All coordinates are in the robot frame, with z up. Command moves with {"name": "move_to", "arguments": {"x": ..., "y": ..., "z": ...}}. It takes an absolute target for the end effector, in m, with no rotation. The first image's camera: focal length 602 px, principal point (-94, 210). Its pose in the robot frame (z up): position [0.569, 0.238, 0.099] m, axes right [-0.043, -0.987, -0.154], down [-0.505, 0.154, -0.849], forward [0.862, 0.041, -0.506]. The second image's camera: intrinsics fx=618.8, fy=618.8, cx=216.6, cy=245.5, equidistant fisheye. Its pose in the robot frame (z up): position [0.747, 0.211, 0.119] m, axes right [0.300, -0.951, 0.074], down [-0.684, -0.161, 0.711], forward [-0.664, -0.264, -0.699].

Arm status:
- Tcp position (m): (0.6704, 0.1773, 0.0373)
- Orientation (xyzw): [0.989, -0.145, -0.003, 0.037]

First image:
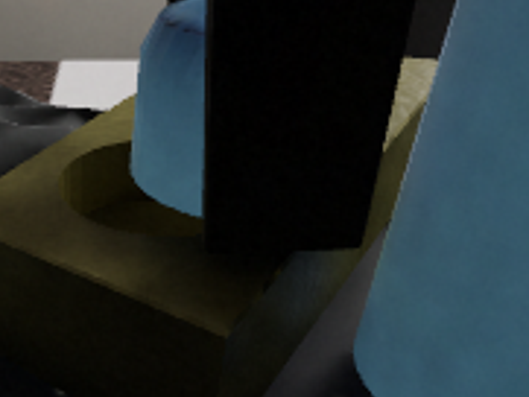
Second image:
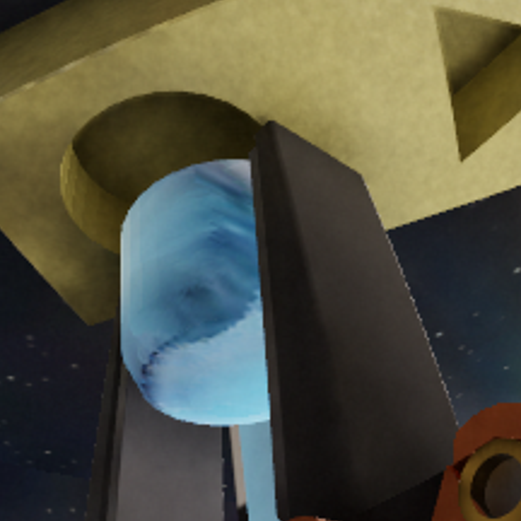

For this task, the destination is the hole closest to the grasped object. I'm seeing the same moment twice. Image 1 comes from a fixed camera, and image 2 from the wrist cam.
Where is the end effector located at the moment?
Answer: (0.6704, 0.1773, 0.0373)
